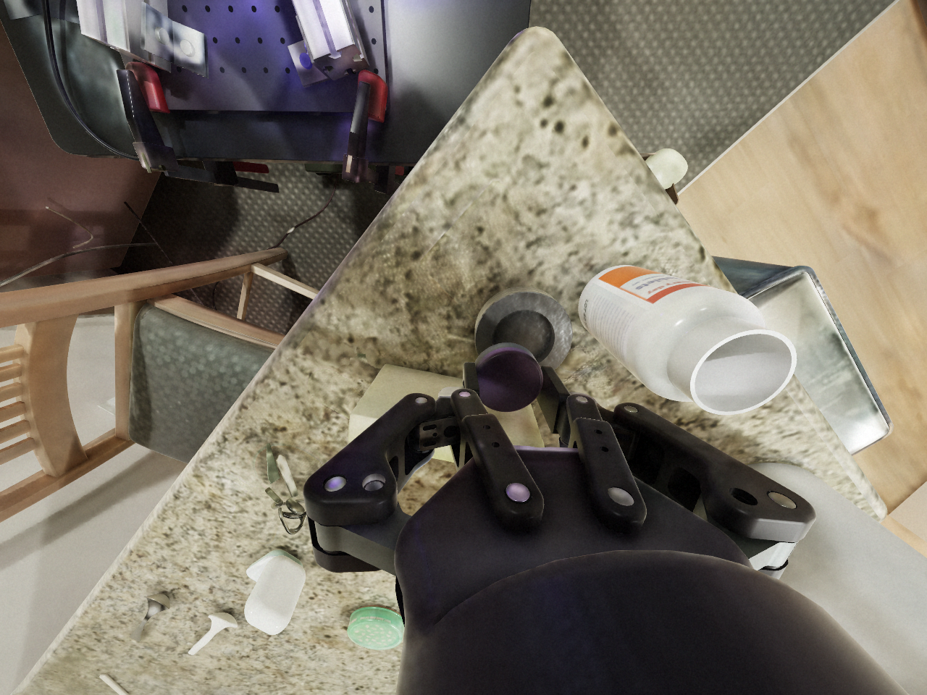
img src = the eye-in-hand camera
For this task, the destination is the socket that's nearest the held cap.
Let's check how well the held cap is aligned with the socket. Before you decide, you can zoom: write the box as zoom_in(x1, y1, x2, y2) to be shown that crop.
zoom_in(380, 240, 580, 440)
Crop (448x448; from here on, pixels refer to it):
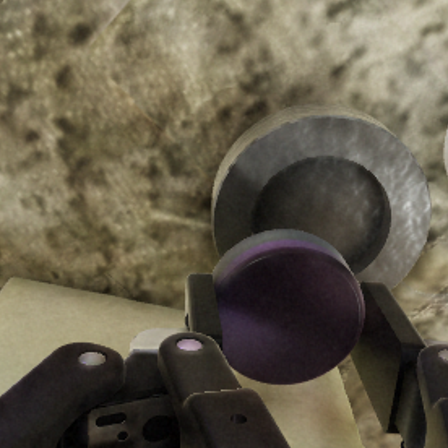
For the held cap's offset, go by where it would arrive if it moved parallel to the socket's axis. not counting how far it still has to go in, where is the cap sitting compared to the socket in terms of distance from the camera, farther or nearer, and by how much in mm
farther, 6.5 mm
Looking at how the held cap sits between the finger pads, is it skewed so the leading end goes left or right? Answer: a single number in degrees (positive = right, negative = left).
-1
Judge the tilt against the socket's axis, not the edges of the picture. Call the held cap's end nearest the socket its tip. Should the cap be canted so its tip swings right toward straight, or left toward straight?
Right
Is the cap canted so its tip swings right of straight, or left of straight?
Left
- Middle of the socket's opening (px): (320, 223)
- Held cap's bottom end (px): (279, 296)
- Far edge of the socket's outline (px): (336, 282)
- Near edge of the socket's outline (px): (303, 159)
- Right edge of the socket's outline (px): (389, 203)
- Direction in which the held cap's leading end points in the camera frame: [-0.03, -0.38, 0.93]
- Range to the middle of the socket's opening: 19.7 cm
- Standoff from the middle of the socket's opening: 25.0 mm
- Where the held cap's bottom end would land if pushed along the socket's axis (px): (271, 257)
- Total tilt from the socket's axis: 4°
